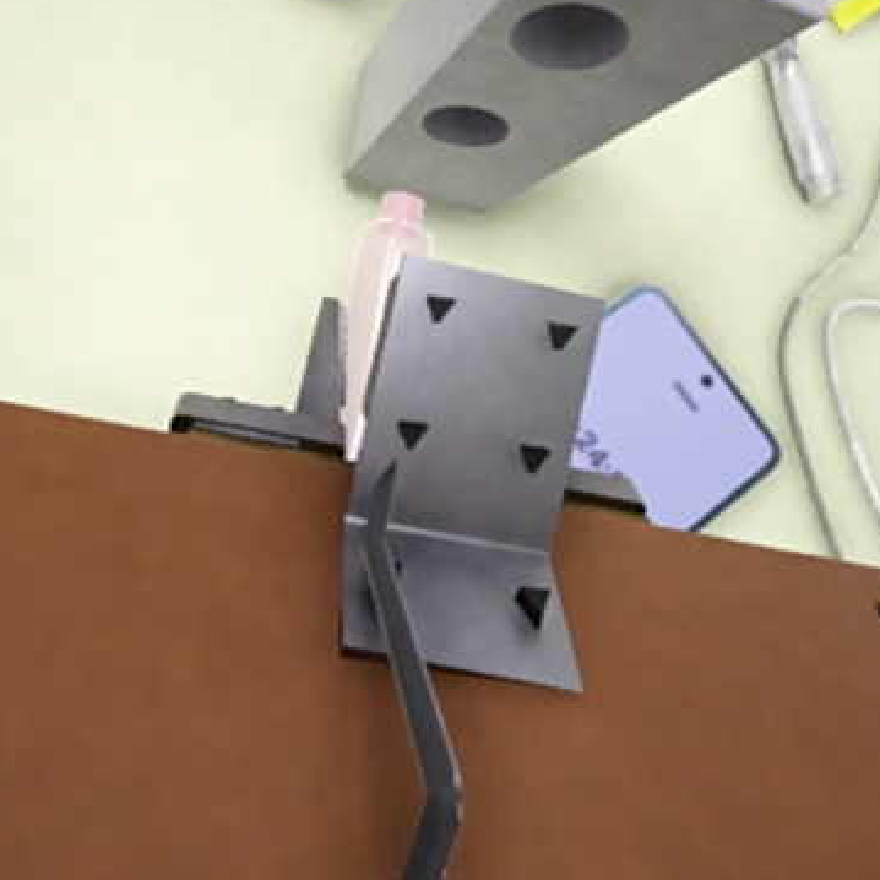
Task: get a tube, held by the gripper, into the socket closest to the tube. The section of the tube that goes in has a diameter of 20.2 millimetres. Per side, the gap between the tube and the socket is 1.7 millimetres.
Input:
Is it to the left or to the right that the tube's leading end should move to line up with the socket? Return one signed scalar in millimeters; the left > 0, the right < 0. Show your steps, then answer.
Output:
Leading end at [403, 198], socket at [465, 127]
Gap along the axis ≈ 20.7 mm
Pushed straight in, it lands at [414, 128]
Its miss has a component of 50.4 px to the left
Scale that way ≈ 3.7 px/mm
Offset = 50.4 / 3.7 = 13.6 mm
So: -13.6
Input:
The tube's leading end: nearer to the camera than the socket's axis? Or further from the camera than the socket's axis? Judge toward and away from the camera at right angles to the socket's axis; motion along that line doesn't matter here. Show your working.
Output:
Leading end at [403, 198], socket at [465, 127]
Gap along the axis ≈ 20.7 mm
Pushed straight in, it lands at [414, 128]
Its miss has a component of 7.4 px further from the camera
Scale that way ≈ 1.67 px/mm
Offset = 7.4 / 1.67 = 4.4 mm
So: Further
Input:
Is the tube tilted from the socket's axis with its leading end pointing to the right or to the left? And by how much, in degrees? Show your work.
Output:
Leading end at [403, 198]
50 mm back along its center line: [369, 384]
If it were straight, that would be at [375, 384]
The difference has a component of 6.8 px to the left
At about 3.97 px/mm, that's 6.8 / 3.97 = 1.7 mm
Its back end leans asin(1.7 / 50) = 2° that way, so its leading end points to the right
So: Right, 2°
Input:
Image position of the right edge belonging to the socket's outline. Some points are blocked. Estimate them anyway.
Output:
[509, 133]
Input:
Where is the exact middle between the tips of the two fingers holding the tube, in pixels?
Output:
[376, 336]
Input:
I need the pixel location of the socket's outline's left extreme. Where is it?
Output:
[421, 122]
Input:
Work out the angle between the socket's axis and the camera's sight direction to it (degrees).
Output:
64°
